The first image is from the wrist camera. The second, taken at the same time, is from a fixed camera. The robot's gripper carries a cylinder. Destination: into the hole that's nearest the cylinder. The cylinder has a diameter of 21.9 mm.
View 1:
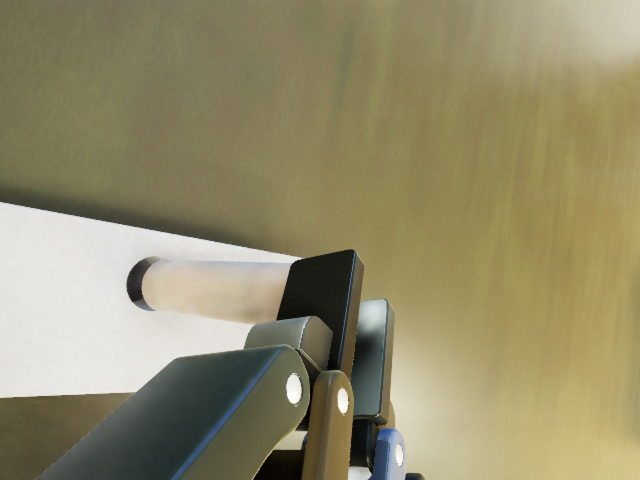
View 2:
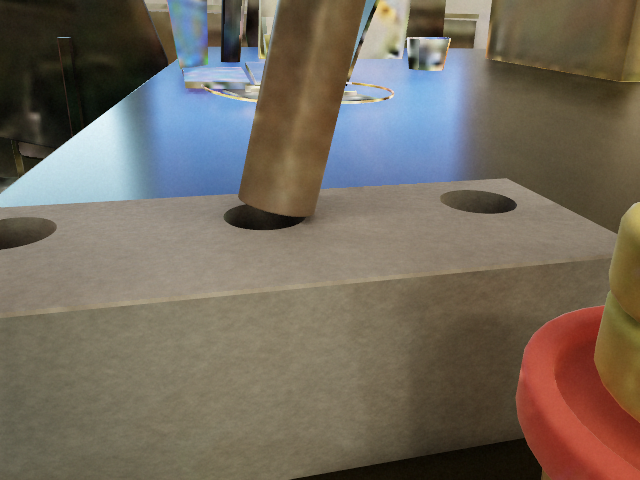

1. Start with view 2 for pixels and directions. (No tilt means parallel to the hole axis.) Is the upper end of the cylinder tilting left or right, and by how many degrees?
Right, 13.0 degrees
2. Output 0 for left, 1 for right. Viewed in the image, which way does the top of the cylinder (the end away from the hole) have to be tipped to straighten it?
0
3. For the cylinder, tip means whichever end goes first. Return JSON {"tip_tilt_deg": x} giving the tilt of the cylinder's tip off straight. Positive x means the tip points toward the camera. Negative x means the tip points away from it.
{"tip_tilt_deg": 4.9}
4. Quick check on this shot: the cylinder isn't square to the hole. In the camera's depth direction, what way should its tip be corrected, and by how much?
Away from the camera, 4.9°
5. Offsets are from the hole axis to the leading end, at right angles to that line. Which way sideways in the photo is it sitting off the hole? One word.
right
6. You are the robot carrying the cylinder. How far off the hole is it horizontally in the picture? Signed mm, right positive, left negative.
+3 mm
